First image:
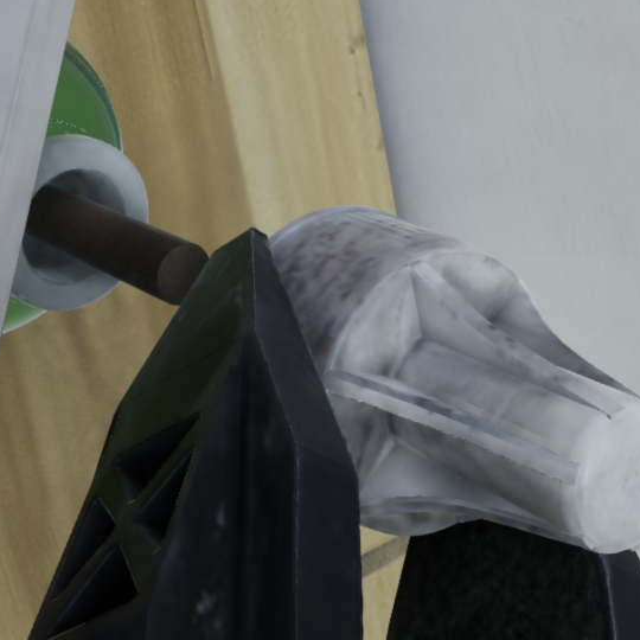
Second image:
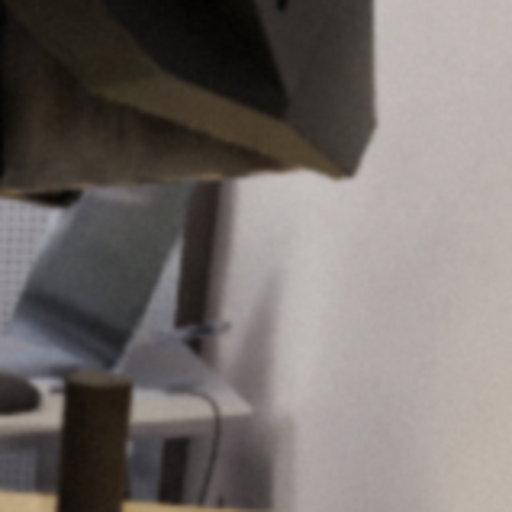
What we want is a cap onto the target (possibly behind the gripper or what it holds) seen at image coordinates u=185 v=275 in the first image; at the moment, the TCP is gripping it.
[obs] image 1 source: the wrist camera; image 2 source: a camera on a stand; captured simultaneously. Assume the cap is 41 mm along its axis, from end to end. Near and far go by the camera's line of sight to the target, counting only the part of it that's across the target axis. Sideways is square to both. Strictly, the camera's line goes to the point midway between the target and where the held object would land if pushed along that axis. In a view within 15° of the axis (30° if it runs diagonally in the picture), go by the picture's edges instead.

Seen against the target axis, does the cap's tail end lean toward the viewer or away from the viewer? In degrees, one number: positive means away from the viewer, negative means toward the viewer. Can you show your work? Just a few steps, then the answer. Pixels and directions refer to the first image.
Leading end at (333, 344)
30 mm back along its center line: (537, 438)
If it were straight, that would be at (563, 450)
The difference has a component of 26.7 px toward the viewer
At about 7.23 px/mm, that's 26.7 / 7.23 = 3.7 mm
Its tail end leans asin(3.7 / 30) = 7° that way, so its leading end points away from the viewer
Answer: -7
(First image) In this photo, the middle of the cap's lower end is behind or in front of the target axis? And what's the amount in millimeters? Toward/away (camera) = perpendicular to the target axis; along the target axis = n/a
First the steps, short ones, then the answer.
The first image: leading end at (333, 344), target at (185, 275)
The second image: leading end at (149, 182), target at (98, 377)
Let g be the gap along the axis, d the offset away from the first image's camera, and s the offset downward in the first image
s ≈ 0.0 mm
In the first image it looks 16.1 mm out along the axis: 0.62 g + 0.78 d = 16.1
In the second image it looks 19.1 mm out along the axis: 0.97 g - 0.16 d - 0.17 s = 19.1
Solving: g = 20.4 mm, d = 4.4 mm
Answer: 4.4 mm behind
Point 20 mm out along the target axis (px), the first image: (301, 329)
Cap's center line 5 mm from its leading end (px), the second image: (148, 129)
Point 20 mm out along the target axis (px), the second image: (114, 183)
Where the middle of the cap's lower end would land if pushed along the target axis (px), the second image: (130, 387)
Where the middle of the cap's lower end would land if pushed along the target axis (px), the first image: (213, 289)
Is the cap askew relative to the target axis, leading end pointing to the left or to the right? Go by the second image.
Right
